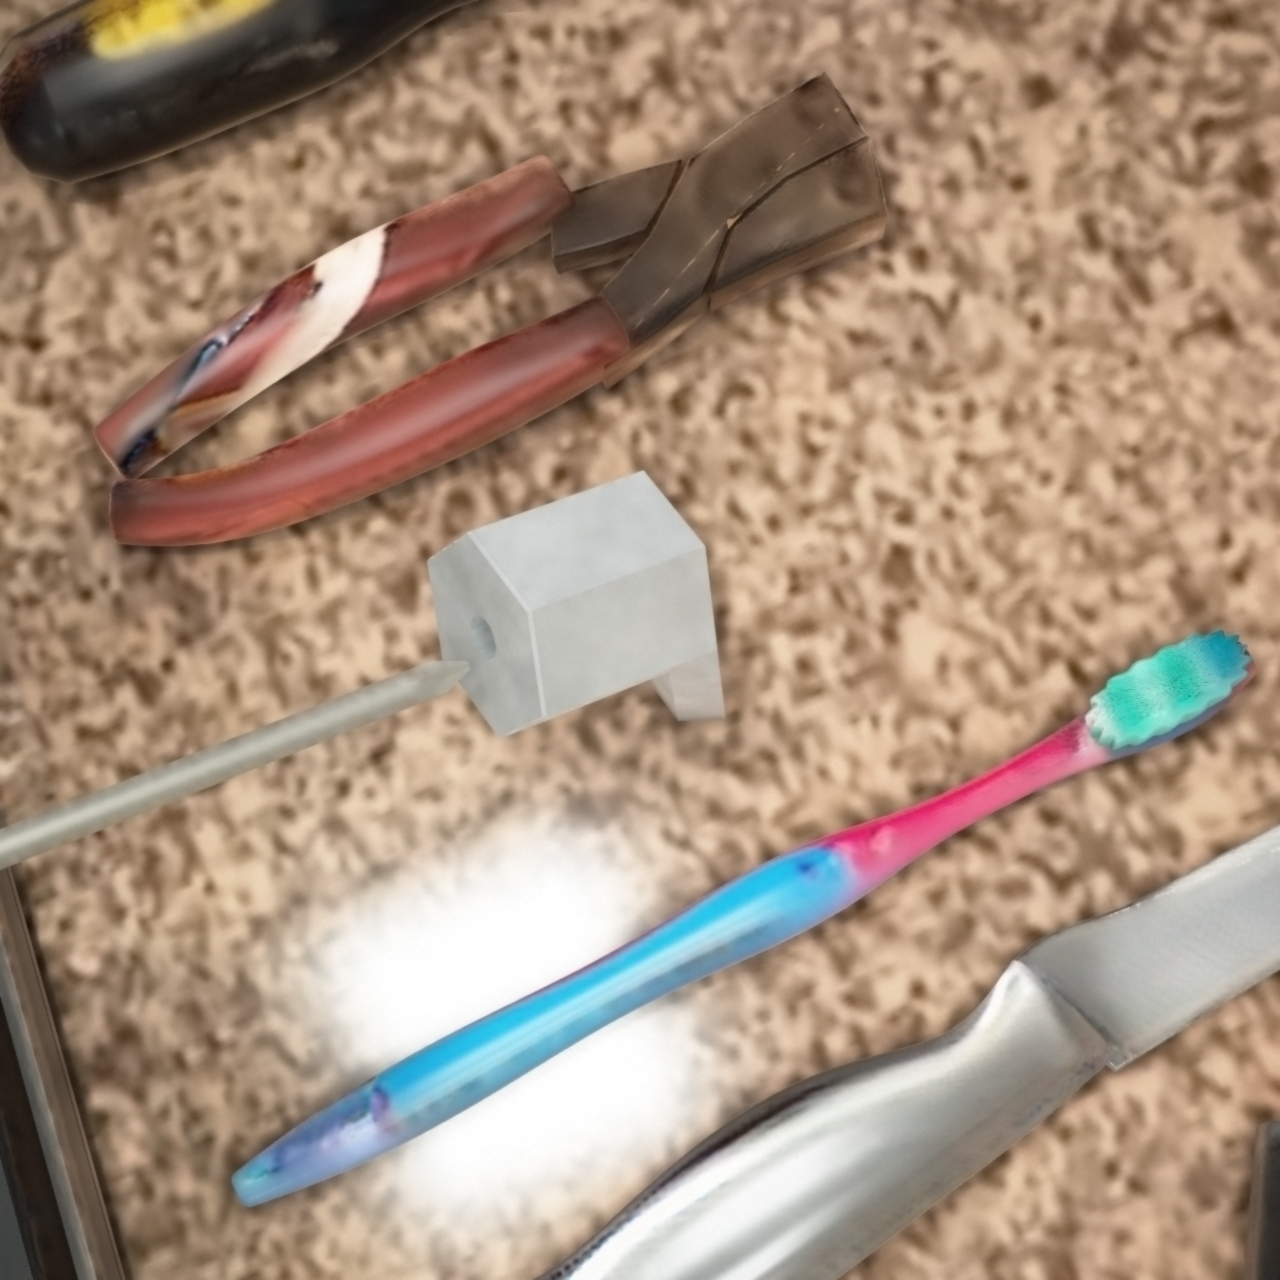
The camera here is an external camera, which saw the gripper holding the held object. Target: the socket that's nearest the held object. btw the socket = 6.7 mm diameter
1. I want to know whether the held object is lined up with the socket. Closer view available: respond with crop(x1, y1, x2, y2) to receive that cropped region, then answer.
crop(320, 520, 630, 830)
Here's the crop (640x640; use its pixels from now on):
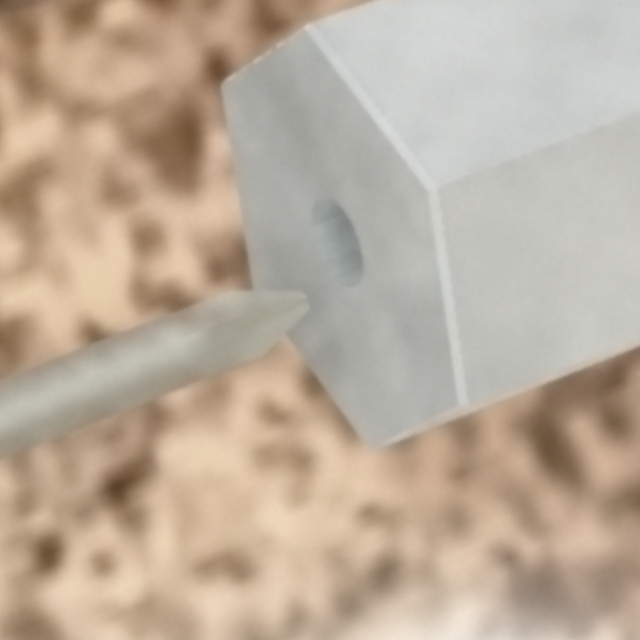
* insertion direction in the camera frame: [0.82, -0.32, 0.48]
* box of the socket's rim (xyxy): [311, 196, 363, 287]
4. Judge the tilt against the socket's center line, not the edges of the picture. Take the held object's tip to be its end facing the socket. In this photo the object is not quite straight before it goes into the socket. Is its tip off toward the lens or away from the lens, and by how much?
Toward the lens, 7°
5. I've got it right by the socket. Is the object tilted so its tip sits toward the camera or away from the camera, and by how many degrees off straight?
Tip toward the camera, 7°
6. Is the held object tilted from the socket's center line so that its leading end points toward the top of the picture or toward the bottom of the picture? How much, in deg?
up, 1°
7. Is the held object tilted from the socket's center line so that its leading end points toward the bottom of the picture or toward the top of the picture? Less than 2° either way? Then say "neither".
neither
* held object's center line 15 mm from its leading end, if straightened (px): (114,371)
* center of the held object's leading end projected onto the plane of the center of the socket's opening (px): (365,277)
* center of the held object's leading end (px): (305,299)
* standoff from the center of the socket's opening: 5 mm
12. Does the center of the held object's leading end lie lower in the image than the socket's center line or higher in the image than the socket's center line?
lower
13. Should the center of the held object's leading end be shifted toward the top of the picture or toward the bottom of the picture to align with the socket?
up
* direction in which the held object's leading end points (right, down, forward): [0.86, -0.35, 0.37]
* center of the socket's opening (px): (337,242)
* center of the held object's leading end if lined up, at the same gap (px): (277,264)
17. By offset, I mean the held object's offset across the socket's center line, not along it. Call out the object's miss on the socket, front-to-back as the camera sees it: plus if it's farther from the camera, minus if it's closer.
-2 mm
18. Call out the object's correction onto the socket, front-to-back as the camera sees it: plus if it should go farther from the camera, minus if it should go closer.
+2 mm
